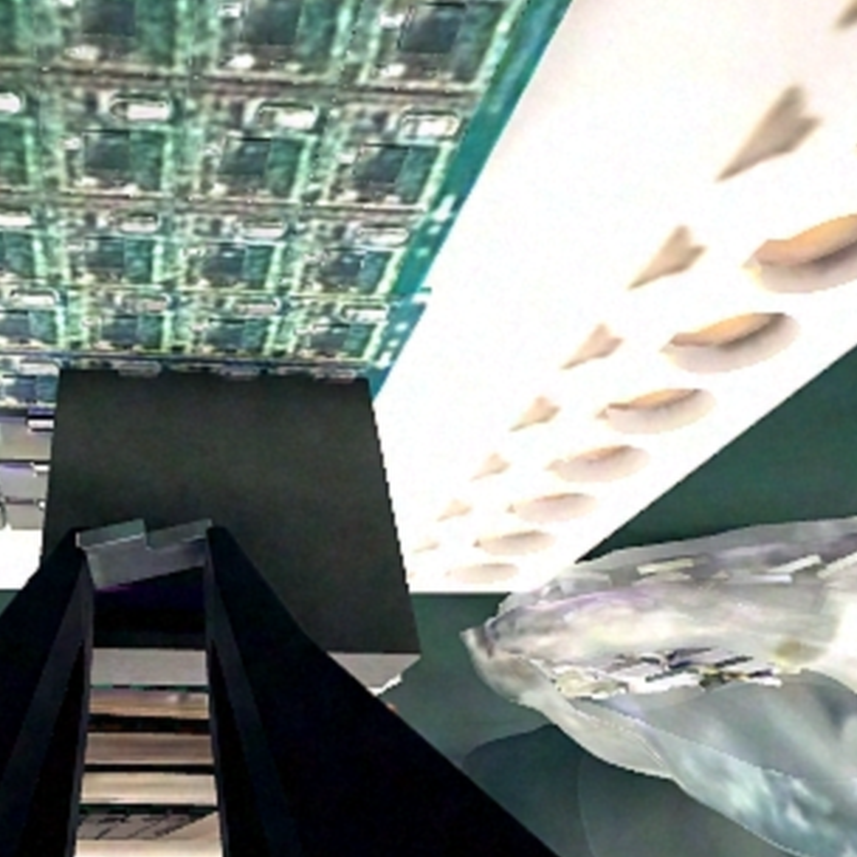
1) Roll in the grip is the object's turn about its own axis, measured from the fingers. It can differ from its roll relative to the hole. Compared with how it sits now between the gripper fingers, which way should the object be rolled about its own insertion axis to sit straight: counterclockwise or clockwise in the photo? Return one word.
clockwise
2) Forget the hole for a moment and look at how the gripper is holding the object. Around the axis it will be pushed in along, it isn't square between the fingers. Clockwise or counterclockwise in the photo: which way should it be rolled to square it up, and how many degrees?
clockwise, 12.2 degrees
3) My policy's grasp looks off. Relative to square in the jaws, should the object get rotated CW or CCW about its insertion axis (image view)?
CW
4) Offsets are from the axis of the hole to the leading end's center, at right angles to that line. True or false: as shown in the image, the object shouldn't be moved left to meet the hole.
True
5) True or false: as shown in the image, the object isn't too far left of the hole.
False
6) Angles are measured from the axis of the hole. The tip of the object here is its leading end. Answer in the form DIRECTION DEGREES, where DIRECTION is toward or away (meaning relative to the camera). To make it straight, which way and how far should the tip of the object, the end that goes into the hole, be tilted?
toward 4.0
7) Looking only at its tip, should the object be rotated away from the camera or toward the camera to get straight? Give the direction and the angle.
Toward the camera, 4.0°
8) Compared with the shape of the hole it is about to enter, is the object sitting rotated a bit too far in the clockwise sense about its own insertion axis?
No
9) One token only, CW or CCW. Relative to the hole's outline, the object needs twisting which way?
CW
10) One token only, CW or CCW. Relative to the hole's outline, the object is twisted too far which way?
CCW
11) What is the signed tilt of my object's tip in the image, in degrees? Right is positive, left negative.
2.7°
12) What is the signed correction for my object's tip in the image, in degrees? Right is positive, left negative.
-2.7°
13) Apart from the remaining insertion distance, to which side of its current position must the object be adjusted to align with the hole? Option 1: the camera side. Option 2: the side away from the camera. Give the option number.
1
